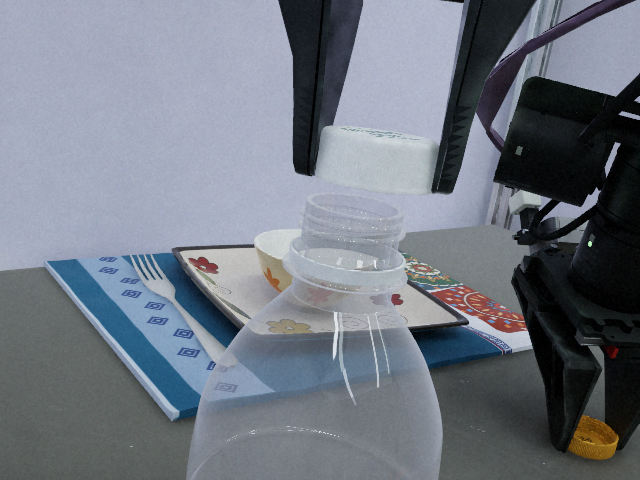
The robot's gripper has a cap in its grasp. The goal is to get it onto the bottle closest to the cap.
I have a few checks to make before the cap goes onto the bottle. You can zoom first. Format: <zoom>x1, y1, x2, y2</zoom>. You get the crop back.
<zoom>280, 40, 520, 280</zoom>
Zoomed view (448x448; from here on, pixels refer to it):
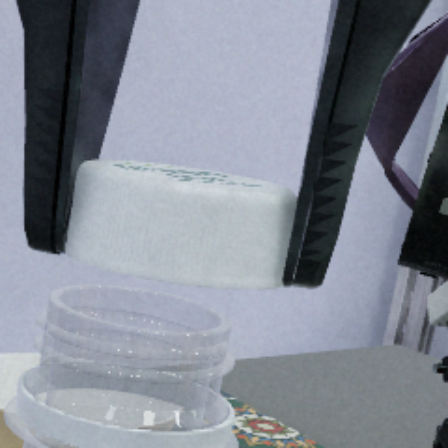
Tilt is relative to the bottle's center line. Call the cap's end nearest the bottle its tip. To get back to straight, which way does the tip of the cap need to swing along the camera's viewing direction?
Away from the camera
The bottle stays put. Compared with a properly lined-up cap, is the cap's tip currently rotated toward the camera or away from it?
The tip is rotated 3° toward the camera.
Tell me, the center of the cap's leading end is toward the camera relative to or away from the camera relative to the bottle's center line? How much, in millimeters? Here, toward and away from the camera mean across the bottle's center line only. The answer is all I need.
away, 5 mm
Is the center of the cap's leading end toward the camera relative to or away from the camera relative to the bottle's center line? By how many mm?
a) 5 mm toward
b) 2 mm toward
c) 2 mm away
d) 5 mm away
d
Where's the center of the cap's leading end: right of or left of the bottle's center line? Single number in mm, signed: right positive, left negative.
+4
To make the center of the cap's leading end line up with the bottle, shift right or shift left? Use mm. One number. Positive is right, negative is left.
-4
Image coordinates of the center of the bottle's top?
(140, 307)
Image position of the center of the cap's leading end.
(174, 266)
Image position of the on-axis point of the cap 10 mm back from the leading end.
(185, 193)
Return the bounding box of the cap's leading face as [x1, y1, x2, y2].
[64, 245, 286, 290]
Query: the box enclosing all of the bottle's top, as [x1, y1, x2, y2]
[49, 283, 231, 334]
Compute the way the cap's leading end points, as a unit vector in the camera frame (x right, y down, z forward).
[-0.13, 0.96, 0.23]
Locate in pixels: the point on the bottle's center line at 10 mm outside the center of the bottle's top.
(152, 234)
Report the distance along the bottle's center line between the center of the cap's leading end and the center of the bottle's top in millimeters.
5 mm
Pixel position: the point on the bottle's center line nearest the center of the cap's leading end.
(146, 268)
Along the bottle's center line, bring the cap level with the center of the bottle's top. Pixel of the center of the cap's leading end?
(168, 304)
